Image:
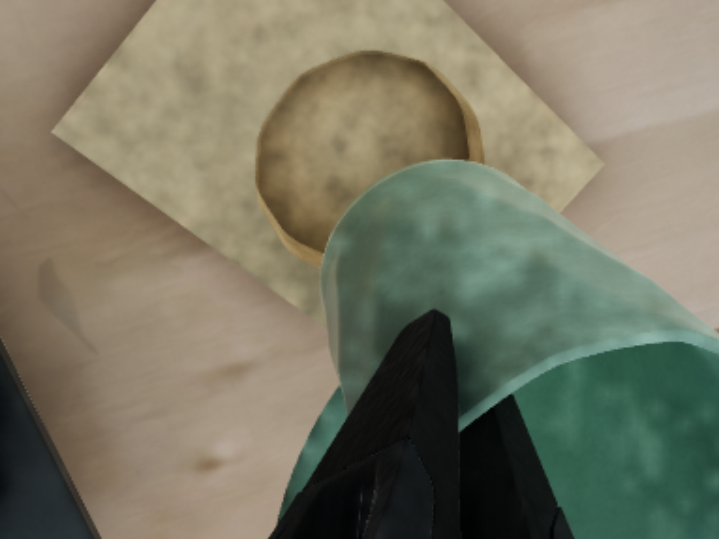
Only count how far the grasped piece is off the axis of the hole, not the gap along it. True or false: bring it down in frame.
False

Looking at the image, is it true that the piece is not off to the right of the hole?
No

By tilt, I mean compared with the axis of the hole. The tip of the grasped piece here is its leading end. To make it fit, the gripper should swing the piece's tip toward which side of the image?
Right

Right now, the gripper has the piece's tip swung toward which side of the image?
Left

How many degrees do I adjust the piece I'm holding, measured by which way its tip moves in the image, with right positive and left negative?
4°

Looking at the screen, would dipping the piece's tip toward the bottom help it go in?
Yes

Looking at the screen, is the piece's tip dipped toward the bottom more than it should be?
No

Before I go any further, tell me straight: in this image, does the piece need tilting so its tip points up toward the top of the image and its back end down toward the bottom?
No
